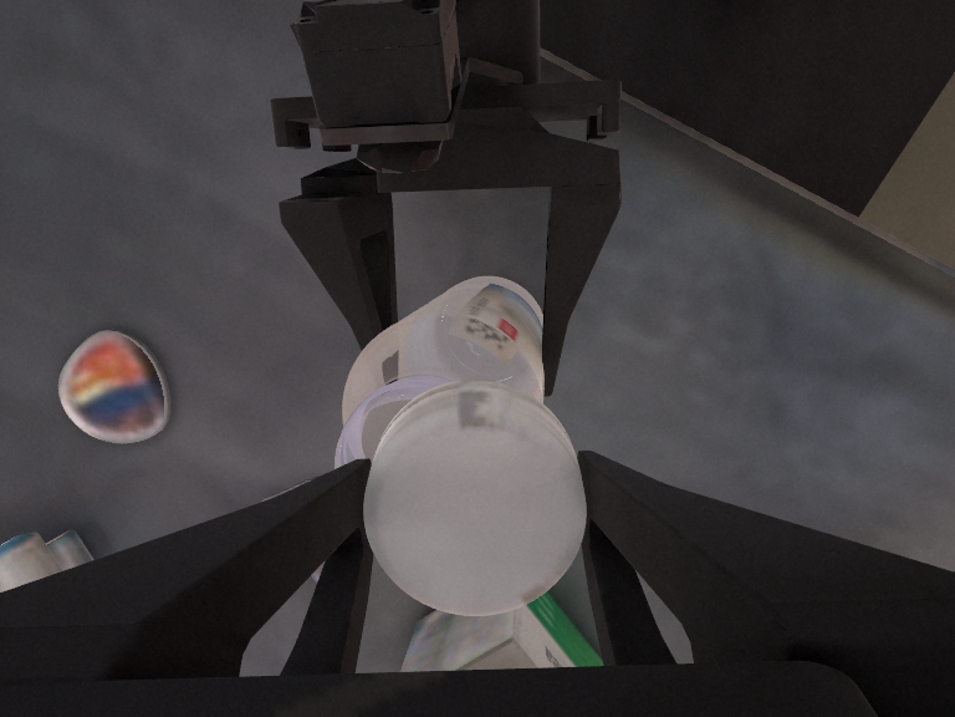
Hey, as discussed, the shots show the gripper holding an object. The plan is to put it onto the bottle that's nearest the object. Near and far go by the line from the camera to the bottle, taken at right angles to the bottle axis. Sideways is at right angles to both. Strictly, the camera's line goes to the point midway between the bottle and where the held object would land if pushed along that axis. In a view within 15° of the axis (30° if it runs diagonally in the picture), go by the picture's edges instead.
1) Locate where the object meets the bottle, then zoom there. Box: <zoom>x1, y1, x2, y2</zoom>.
<zoom>260, 170, 780, 690</zoom>
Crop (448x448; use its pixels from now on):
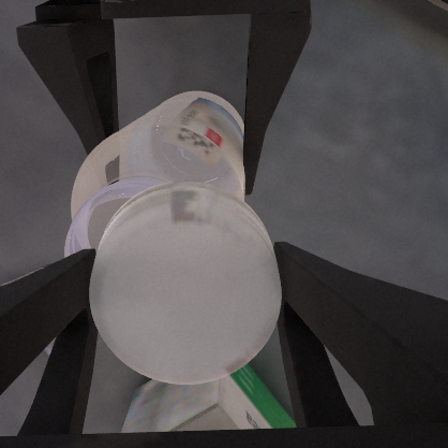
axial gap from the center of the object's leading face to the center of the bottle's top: 5.8 mm
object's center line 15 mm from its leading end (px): (185, 290)
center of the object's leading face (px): (186, 263)
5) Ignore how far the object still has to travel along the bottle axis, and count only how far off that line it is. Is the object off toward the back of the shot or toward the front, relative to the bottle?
Toward the front
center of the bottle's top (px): (130, 259)
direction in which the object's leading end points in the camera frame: [0.01, -0.20, 0.98]
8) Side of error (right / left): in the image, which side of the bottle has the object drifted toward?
Right
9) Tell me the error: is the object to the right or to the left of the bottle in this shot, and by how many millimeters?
To the right, 13.1 millimeters
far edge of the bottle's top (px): (106, 316)
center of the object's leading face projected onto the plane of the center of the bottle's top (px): (188, 254)
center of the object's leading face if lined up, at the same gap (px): (124, 268)
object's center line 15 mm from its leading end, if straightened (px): (178, 291)
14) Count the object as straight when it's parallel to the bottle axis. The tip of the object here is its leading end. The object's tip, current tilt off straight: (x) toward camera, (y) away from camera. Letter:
y
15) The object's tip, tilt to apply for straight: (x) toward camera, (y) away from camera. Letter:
x
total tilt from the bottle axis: 6°
